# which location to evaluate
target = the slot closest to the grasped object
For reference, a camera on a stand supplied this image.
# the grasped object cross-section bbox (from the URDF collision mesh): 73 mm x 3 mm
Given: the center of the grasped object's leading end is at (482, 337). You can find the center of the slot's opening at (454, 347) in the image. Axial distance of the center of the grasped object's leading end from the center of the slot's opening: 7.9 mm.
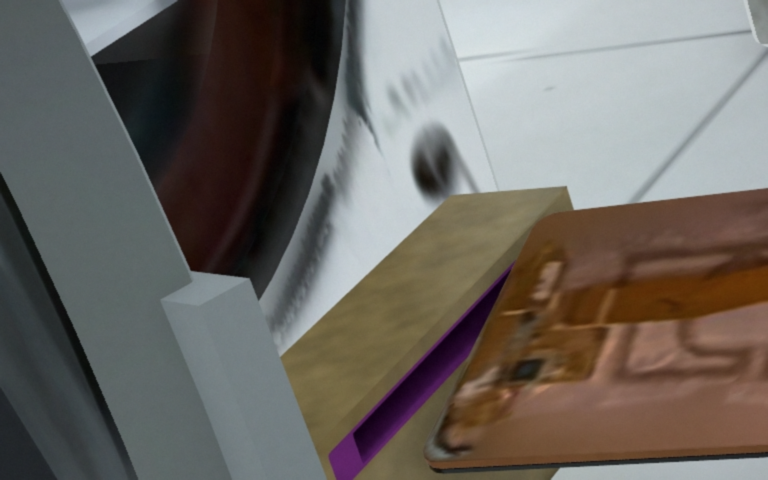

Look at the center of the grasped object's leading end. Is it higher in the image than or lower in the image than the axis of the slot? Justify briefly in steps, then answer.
Leading end at (482, 337), slot at (454, 347)
Gap along the axis ≈ 7.9 mm
Pushed straight in, it lands at (448, 338)
Its miss has a component of 9.0 px up in the image
Scale that way ≈ 5.11 px/mm
Offset = 9.0 / 5.11 = 1.8 mm
=> higher
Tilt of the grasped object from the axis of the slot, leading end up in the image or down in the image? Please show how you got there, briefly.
Leading end at (482, 337)
50 mm back along its center line: (720, 317)
If it were straight, that would be at (714, 328)
The difference has a component of 11.2 px up in the image
At about 5.5 px/mm, that's 11.2 / 5.5 = 2.0 mm
Its tail end leans asin(2.0 / 50) = 2° that way, so its leading end points down in the image
=> down
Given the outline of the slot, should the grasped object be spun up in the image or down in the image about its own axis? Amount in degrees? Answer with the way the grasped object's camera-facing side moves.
up, 12°
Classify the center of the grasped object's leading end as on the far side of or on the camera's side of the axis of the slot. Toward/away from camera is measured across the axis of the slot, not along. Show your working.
Leading end at (482, 337), slot at (454, 347)
Gap along the axis ≈ 7.9 mm
Pushed straight in, it lands at (448, 338)
Its miss has a component of 5.6 px towards the camera
Scale that way ≈ 2.81 px/mm
Offset = 5.6 / 2.81 = 2.0 mm
=> camera's side
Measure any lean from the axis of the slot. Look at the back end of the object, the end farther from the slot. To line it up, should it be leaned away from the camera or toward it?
Toward it
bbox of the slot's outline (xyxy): [352, 243, 544, 464]
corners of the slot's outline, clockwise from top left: (535, 243), (544, 270), (363, 464), (352, 434)
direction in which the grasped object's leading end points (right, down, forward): [-0.85, 0.09, 0.52]
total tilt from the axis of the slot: 4°
